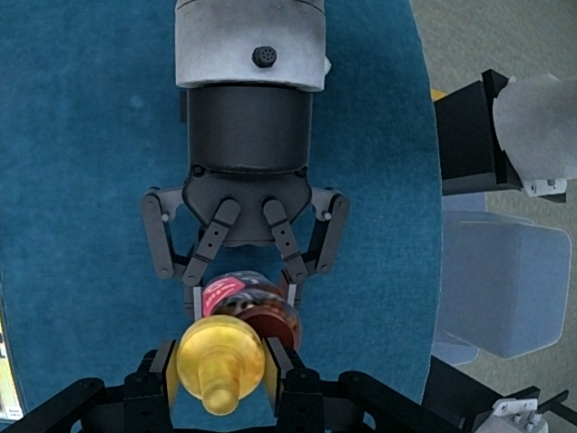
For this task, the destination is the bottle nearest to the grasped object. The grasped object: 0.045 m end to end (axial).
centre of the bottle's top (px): (261, 346)
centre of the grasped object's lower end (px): (220, 354)
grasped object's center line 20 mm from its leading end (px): (220, 370)
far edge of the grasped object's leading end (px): (234, 389)
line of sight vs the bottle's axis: 23°
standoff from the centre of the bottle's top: 12.5 mm
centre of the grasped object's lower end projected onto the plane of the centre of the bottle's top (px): (218, 346)

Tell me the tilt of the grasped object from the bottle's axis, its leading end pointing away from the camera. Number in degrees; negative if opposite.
1

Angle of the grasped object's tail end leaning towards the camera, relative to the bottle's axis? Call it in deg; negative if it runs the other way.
1

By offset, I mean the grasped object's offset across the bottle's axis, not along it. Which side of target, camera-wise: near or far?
Near.

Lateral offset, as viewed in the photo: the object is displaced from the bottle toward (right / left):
Left

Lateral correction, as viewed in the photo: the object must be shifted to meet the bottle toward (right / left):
Right

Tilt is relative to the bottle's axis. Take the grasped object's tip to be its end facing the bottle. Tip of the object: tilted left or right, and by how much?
Right by 3°

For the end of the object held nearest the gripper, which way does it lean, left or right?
left
